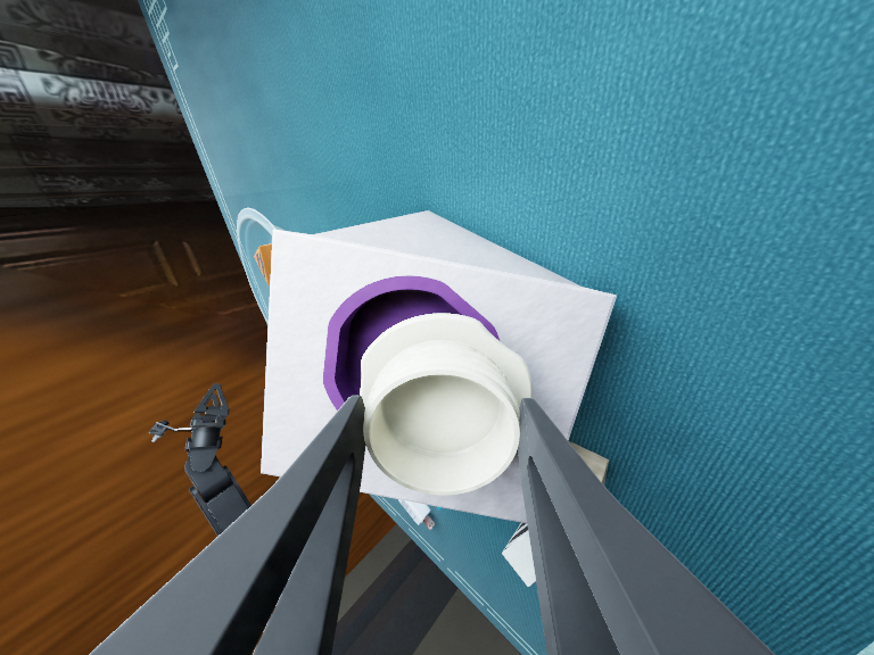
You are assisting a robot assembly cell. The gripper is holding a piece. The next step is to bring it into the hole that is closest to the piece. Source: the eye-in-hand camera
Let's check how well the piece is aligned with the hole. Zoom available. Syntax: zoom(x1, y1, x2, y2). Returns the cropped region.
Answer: zoom(280, 170, 610, 500)
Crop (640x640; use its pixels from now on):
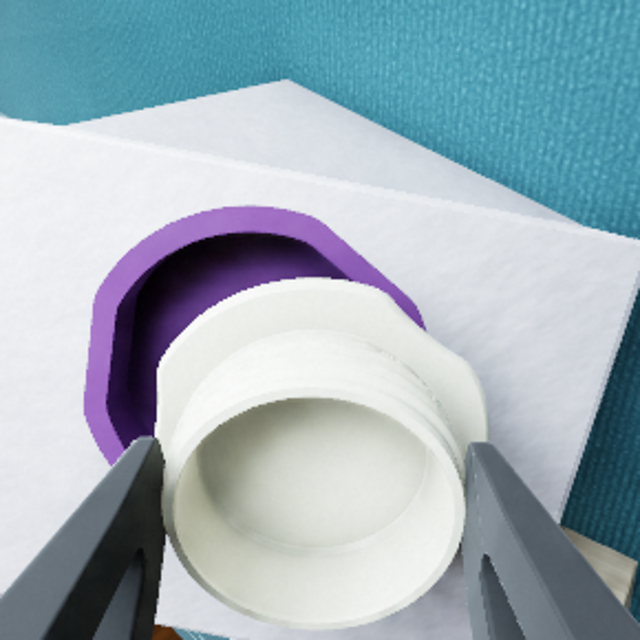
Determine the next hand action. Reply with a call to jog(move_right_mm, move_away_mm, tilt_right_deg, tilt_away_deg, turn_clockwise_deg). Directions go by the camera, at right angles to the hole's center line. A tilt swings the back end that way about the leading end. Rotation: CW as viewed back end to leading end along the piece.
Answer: jog(-13.9, -1.1, -2, -7, 0)
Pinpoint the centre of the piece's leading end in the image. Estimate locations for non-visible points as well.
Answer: (314,436)
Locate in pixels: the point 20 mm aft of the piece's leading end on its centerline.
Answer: (313,509)
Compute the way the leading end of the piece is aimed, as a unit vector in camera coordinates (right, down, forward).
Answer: [0.03, -0.35, 0.94]
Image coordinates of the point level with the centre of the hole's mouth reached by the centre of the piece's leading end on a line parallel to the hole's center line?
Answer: (316,402)
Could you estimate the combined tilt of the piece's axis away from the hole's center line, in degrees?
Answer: 7°
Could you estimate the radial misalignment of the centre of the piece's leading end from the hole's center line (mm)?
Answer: 14 mm
